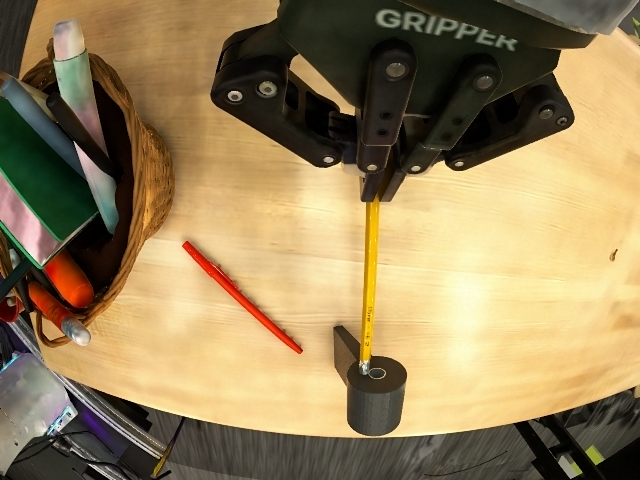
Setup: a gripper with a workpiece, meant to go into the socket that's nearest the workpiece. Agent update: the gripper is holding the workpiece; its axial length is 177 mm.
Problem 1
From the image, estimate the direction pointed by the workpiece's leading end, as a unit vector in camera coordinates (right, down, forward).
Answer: [0.02, 0.95, 0.32]

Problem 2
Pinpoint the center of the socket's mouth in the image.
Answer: (377, 373)

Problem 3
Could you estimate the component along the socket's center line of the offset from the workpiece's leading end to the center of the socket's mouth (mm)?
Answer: 1.8

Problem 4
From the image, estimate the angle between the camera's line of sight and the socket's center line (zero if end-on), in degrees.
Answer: 50

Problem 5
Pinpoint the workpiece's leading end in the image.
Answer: (364, 371)

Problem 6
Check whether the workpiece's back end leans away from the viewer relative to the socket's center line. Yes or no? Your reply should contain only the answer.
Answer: No

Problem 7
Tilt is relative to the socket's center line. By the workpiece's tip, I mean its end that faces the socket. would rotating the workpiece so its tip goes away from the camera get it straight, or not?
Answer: no

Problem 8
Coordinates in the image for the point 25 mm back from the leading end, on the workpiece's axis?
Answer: (366, 345)

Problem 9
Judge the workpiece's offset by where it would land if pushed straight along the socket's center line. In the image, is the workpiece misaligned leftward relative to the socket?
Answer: Yes

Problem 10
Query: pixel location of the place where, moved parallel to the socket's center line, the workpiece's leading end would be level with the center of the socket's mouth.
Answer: (364, 373)

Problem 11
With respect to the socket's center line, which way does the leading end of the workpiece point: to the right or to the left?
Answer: Left

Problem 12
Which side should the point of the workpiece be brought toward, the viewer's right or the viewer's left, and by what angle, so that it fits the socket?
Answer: The viewer's right, 2°

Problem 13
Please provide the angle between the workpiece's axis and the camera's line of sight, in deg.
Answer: 47
